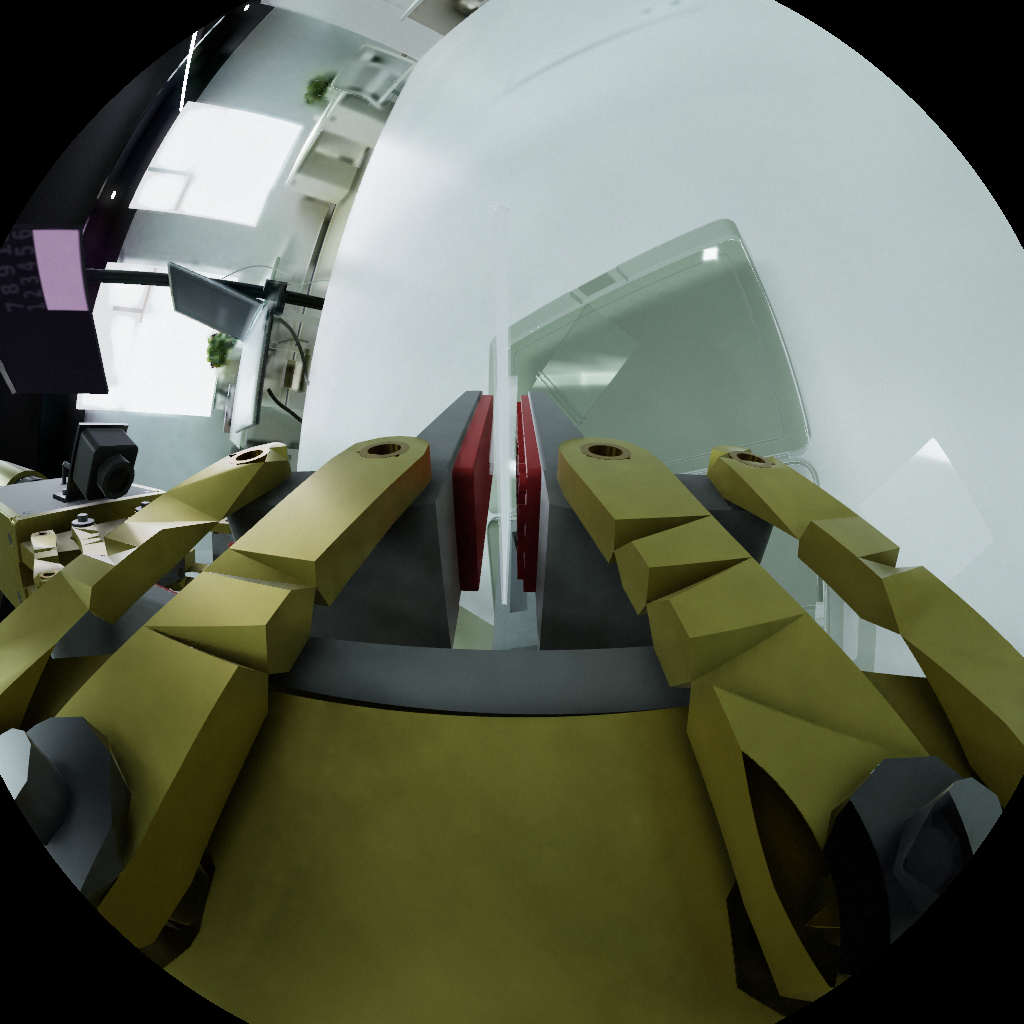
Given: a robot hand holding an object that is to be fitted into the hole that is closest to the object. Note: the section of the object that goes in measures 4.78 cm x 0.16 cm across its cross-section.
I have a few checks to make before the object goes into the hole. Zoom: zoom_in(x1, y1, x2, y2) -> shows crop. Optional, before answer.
zoom_in(180, 200, 800, 820)
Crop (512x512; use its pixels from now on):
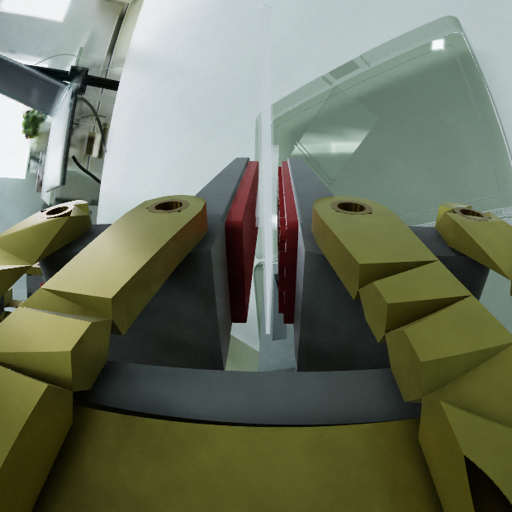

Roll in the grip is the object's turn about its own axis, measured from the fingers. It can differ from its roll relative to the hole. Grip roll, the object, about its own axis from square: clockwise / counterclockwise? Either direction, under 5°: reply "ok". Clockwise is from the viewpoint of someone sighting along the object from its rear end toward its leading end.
ok

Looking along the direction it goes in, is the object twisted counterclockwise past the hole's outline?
No.

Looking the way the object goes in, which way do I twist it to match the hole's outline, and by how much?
Counterclockwise, 3°

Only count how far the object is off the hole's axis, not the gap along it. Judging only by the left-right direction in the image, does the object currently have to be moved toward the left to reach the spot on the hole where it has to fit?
No

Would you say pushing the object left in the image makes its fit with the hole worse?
Yes

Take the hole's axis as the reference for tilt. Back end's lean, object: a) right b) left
a

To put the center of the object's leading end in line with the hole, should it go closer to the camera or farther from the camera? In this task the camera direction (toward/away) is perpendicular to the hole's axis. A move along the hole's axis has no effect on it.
Farther

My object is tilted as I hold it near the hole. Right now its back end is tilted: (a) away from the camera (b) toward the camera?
b
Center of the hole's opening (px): (279, 301)
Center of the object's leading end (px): (270, 290)
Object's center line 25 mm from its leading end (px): (269, 247)
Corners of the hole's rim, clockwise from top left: (274, 274), (285, 272), (286, 338), (272, 340)
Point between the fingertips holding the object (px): (268, 193)
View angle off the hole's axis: 55°
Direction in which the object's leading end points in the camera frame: [0.00, 0.73, 0.68]
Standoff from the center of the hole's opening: 8.9 mm
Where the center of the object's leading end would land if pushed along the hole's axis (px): (274, 306)
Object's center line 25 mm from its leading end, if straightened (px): (257, 240)
